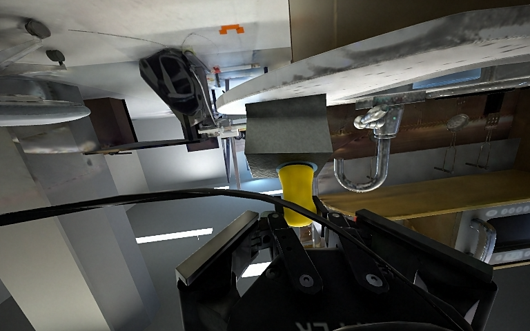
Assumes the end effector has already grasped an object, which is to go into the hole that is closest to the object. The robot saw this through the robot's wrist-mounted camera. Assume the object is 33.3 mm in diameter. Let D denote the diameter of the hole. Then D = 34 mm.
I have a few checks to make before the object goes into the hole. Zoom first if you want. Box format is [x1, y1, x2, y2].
[240, 140, 360, 260]
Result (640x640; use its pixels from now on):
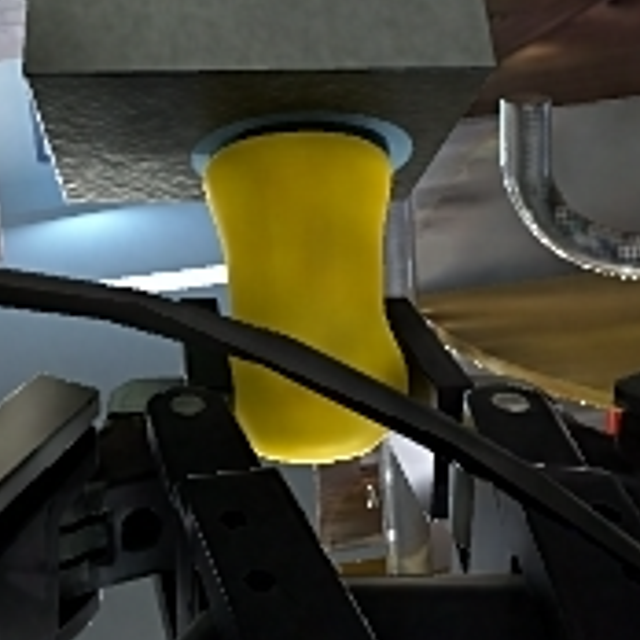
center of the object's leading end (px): (293, 159)
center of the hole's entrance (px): (299, 158)
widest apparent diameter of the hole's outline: 181 px
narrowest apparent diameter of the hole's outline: 69 px
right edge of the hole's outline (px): (391, 152)
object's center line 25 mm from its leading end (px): (303, 296)
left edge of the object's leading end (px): (203, 165)
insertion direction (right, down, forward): [0.01, -0.91, 0.41]
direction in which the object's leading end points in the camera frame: [0.00, -0.94, 0.35]
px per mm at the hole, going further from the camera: 2.0
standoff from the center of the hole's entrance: 3 mm
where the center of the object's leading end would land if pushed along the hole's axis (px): (292, 143)
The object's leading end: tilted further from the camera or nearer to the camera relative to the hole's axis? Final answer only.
nearer
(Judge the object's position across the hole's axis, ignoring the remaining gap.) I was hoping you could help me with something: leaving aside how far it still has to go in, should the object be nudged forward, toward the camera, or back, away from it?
back
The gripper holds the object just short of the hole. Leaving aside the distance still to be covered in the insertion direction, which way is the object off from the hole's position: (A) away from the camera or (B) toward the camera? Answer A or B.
B
